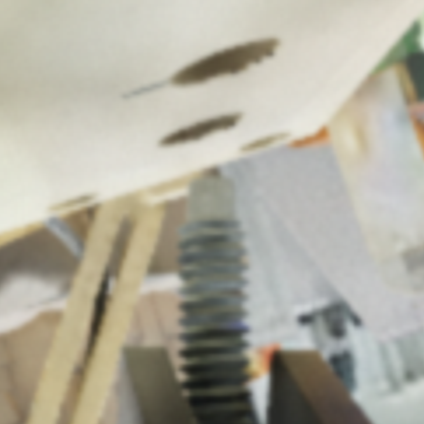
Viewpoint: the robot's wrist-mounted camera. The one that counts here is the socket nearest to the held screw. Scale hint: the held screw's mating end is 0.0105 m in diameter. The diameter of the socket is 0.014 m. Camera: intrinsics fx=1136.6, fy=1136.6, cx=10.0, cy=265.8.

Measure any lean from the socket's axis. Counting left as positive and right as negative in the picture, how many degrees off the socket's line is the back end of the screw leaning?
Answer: 16°
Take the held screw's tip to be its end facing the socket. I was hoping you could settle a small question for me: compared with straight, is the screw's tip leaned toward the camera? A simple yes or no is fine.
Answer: No
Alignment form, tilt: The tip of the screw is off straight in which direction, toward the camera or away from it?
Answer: The tip is off straight by 7° away from the camera.
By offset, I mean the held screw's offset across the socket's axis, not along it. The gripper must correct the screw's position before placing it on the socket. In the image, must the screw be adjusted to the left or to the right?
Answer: To the right
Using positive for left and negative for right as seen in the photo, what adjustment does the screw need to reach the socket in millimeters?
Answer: -0.9 mm
